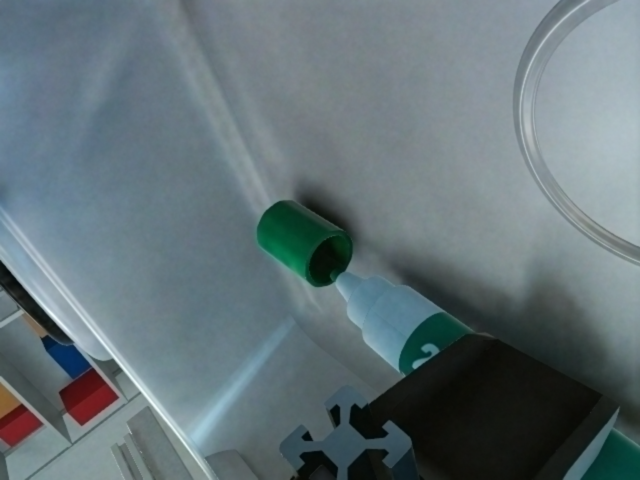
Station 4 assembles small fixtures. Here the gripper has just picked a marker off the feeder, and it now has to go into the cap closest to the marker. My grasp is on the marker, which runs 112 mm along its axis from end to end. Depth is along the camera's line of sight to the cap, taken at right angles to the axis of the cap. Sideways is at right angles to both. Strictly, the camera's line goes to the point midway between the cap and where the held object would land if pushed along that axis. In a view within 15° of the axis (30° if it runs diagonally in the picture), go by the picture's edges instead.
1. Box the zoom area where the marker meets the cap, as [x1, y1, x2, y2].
[280, 200, 430, 350]
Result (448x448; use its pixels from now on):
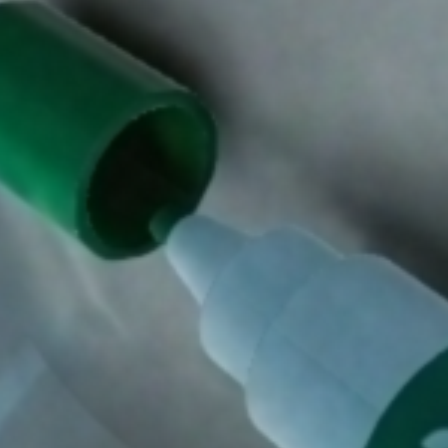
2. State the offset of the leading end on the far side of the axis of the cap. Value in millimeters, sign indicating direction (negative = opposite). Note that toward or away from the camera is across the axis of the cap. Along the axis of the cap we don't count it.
+3.7
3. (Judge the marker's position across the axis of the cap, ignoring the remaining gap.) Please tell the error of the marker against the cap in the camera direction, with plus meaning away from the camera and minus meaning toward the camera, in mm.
+3.7 mm
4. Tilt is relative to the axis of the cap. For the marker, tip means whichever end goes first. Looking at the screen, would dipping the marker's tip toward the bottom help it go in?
Yes
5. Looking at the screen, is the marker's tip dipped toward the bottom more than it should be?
No
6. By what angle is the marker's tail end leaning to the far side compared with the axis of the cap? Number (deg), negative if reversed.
-1.3
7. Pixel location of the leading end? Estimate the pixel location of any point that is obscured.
(162, 218)
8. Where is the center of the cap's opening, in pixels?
(150, 178)
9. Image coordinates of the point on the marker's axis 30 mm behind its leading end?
(396, 400)
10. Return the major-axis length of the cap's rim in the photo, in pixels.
155 px
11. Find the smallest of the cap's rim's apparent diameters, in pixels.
99 px
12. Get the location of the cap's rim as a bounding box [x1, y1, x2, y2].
[89, 106, 208, 248]
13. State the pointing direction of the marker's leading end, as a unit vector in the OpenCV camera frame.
[-0.59, -0.43, 0.68]
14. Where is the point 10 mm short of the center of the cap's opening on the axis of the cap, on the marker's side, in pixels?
(225, 228)
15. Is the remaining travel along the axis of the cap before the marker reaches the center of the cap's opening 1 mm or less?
Yes
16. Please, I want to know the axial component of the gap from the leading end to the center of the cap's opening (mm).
0.8 mm
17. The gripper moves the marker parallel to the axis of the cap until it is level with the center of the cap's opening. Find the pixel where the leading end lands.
(156, 214)
